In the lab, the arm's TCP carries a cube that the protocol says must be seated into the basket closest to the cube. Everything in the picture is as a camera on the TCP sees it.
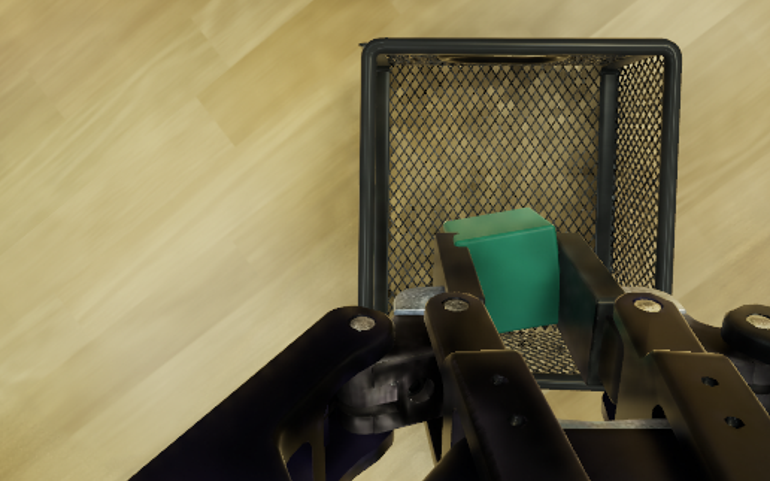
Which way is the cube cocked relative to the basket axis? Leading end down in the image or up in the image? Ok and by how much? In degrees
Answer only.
Up, 5°
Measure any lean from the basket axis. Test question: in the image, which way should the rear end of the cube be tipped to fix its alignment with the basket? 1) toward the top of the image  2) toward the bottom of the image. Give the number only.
1
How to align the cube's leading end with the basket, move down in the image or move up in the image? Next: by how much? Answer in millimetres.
Up, 9.0 mm
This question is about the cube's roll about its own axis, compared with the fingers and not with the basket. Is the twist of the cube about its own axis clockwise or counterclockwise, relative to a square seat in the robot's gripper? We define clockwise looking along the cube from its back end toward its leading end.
Counterclockwise
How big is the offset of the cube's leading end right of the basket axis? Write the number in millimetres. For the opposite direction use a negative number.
-9.6
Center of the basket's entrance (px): [514, 216]
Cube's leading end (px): [492, 256]
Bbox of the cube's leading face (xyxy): [442, 206, 541, 306]
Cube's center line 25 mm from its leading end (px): [510, 283]
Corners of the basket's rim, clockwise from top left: [373, 52], [668, 51], [654, 380], [371, 371]
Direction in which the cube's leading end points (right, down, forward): [0.01, -0.16, 0.99]
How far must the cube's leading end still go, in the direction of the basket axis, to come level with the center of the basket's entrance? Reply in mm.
Hard to tell when looking along the axis: roughly 6 to 28 mm. A side view would help.
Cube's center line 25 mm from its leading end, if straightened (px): [504, 275]
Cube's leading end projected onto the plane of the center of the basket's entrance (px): [483, 244]
